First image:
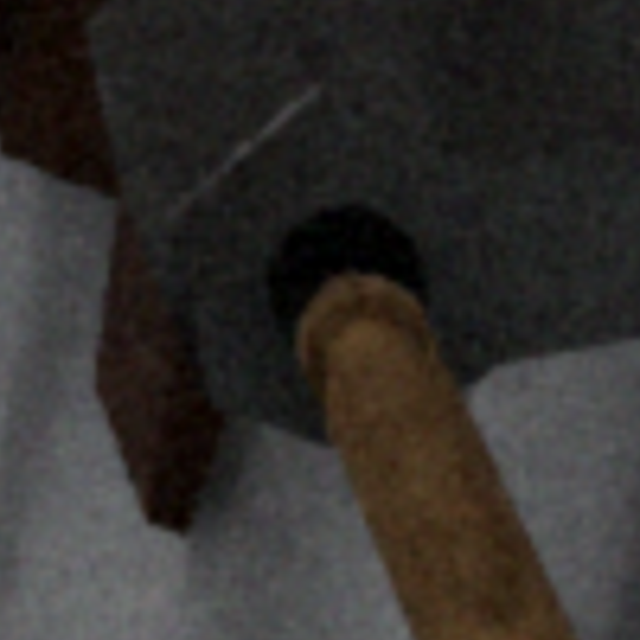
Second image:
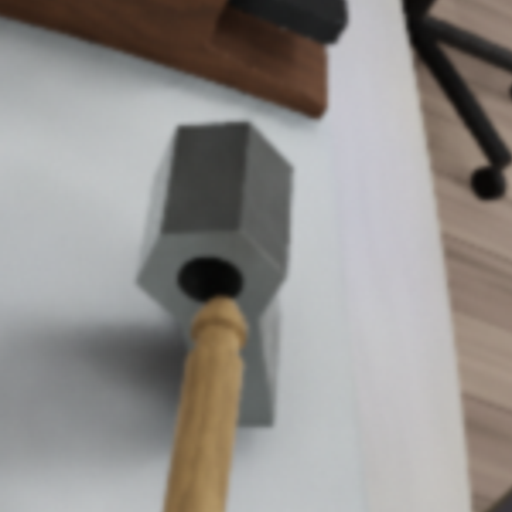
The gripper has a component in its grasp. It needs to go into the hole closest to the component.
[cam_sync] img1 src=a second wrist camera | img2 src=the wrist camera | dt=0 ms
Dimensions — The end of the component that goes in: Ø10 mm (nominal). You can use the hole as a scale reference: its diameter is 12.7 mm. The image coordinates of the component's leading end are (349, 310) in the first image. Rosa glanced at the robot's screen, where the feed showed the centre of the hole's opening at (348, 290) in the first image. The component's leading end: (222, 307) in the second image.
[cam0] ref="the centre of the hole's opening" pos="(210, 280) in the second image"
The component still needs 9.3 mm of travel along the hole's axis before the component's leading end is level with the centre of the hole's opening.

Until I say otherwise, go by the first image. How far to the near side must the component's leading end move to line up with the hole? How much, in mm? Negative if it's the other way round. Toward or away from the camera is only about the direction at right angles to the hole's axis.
-3.6

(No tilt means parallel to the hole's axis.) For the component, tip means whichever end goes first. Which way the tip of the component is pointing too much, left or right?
It points too much to the right.

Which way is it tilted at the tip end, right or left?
right
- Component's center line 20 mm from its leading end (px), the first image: (412, 452)
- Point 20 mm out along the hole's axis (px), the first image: (414, 420)
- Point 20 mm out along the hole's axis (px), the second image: (201, 356)
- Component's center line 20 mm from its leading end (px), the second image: (211, 386)
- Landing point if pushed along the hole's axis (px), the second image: (225, 273)
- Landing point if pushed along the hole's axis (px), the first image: (320, 252)

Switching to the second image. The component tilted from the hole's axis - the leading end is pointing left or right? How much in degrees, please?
1 deg right
